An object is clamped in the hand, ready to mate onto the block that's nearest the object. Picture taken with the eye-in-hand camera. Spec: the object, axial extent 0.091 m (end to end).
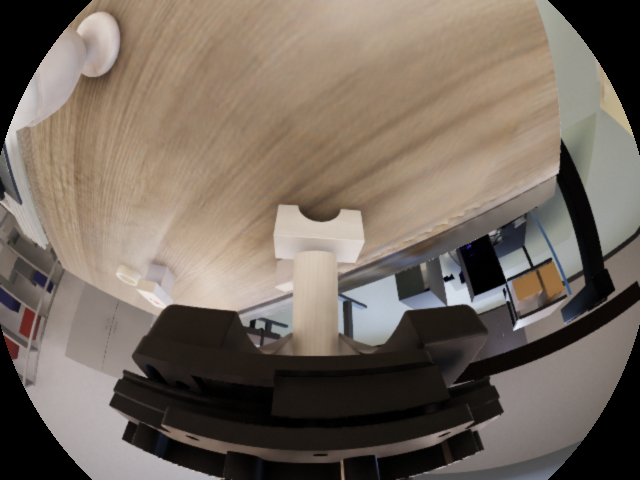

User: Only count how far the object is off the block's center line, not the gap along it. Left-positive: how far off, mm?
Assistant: 2 mm
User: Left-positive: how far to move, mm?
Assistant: -2 mm
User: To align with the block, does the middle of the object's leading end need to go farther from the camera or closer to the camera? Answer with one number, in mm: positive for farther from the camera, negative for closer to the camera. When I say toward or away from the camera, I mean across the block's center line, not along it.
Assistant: 0
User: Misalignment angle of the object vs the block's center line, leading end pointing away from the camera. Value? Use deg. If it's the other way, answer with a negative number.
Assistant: -16.5
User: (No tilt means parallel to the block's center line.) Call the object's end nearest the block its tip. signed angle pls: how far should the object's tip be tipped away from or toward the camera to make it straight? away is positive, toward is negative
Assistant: +16.5°
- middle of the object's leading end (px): [315, 256]
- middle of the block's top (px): [317, 250]
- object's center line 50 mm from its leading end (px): [315, 329]
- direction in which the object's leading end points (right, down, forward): [0.00, -0.94, 0.34]
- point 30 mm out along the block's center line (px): [317, 289]
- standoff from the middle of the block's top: 5 mm
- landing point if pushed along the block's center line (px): [315, 250]
